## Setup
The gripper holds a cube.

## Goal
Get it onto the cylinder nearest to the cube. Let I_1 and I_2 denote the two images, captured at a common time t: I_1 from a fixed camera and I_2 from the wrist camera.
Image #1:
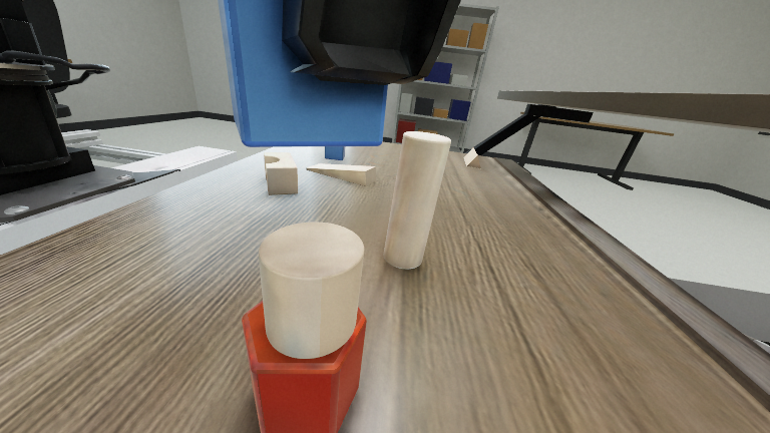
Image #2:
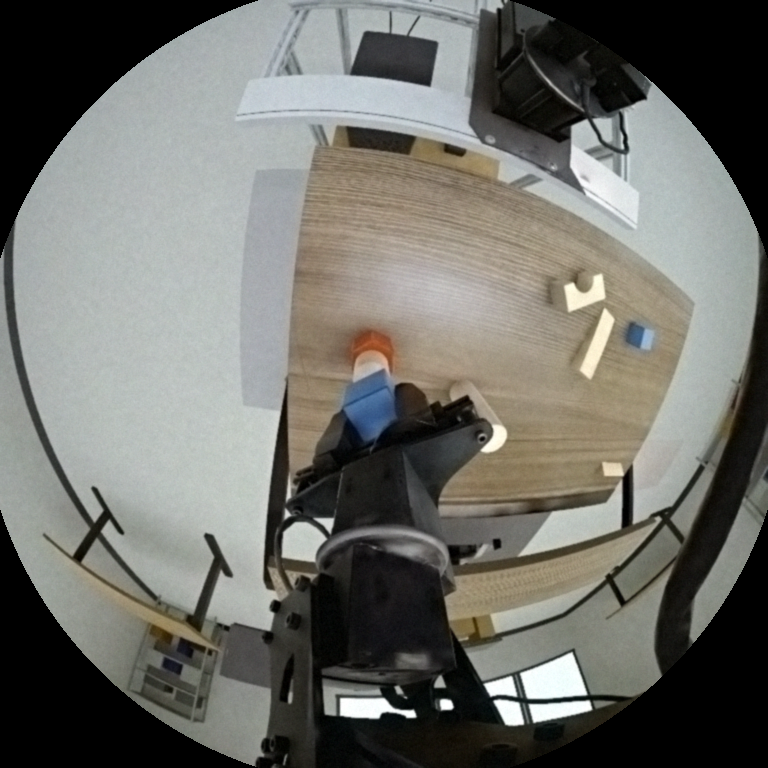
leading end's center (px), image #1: (303,133)
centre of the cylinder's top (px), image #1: (313,244)
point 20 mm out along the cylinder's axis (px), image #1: (314,177)
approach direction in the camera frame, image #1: [-0.12, 0.89, 0.44]
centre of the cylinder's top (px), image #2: (371,380)
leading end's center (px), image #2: (374,394)
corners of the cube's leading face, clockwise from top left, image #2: (344,386), (384,367), (403,401), (364,419)
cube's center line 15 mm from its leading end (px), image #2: (374,404)
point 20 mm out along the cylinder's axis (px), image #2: (371,391)
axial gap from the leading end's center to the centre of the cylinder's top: 30 mm
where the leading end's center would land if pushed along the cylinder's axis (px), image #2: (373,376)
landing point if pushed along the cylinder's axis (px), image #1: (305,241)

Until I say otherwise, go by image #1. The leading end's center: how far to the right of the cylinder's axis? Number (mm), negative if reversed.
-2

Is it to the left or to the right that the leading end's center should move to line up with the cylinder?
right

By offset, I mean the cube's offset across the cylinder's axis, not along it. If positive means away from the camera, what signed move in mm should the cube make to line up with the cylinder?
-2 mm

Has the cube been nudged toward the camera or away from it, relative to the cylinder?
Away from it

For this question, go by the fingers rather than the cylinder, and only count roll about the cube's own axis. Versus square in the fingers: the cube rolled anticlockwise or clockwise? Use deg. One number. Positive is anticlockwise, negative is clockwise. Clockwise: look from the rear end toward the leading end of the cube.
-1
